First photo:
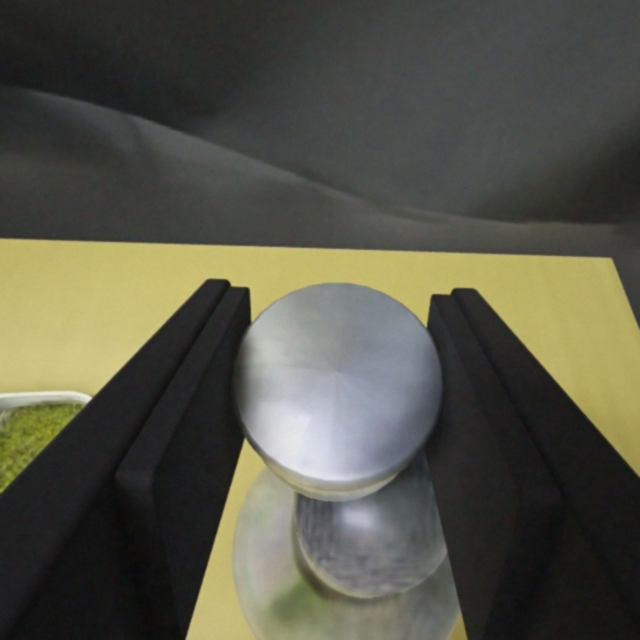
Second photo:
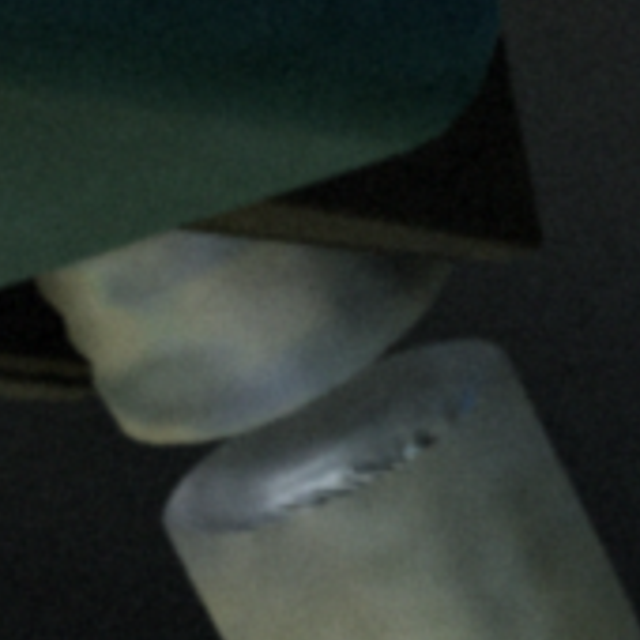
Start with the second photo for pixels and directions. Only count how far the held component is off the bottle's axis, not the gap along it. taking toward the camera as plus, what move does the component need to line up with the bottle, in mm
+15.2 mm
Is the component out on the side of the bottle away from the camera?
Yes
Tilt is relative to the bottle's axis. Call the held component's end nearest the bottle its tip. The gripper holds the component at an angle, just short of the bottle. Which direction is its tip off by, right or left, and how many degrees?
Right, 5 degrees
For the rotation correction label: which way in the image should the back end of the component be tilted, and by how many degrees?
Right, 5°
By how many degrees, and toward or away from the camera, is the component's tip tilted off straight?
5 degrees, away from the camera.
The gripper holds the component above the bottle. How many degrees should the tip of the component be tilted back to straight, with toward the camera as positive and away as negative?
+5°
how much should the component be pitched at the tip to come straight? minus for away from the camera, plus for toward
+5°
